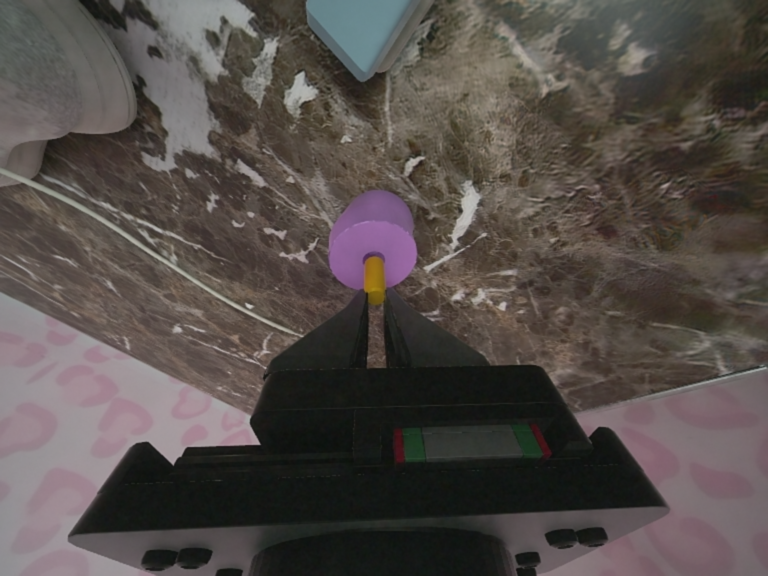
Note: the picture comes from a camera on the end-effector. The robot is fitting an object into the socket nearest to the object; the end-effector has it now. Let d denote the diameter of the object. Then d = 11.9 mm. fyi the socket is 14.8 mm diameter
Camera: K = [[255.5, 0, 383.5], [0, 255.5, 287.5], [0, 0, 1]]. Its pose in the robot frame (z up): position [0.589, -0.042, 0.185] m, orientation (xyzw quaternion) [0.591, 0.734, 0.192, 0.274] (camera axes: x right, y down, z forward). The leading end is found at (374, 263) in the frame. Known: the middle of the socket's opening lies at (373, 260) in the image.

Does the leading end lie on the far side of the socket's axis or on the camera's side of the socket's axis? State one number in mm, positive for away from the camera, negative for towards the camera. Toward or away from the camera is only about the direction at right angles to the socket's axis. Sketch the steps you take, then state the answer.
Leading end at (374, 263), socket at (373, 260)
Gap along the axis ≈ 8.2 mm
Pushed straight in, it lands at (372, 255)
Its miss has a component of 5.2 px towards the camera
Scale that way ≈ 1.22 px/mm
Offset = 5.2 / 1.22 = 4.3 mm
Answer: -4.3
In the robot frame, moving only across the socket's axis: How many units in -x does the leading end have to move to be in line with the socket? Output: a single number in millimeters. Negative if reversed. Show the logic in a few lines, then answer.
Move right ≈ 0.0 mm, along [-0.26, 0.92, -0.29]
Move away from the camera ≈ 4.2 mm, along [0.96, 0.22, -0.15]
x: 0.0 × -0.26 + 4.2 × 0.96 = 4.0 mm
Answer: -4.0
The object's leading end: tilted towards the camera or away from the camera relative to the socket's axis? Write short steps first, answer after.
If it were straight, the object would be seen about 40° from end-on
It's seen about 33° from end-on
Its back end leans 40 - 33 = 7° towards the camera, so its leading end points away from the camera
Answer: away
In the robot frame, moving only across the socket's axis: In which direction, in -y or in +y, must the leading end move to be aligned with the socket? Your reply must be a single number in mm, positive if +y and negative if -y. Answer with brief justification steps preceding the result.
Move right ≈ 0.0 mm, along [-0.26, 0.92, -0.29]
Move away from the camera ≈ 4.2 mm, along [0.96, 0.22, -0.15]
y: 0.0 × 0.92 + 4.2 × 0.22 = 0.9 mm
Answer: 0.9
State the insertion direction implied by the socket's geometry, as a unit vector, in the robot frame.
[-0.08, -0.31, -0.95]
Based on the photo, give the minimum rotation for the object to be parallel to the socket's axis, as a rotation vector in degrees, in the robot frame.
[-5, 5, -1]
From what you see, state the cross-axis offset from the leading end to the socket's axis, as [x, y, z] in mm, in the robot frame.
[4.1, 1.0, -0.6]
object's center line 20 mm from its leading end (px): (375, 283)
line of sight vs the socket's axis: 39°
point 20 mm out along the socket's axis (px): (377, 281)
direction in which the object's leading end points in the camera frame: [-0.05, -0.63, 0.78]
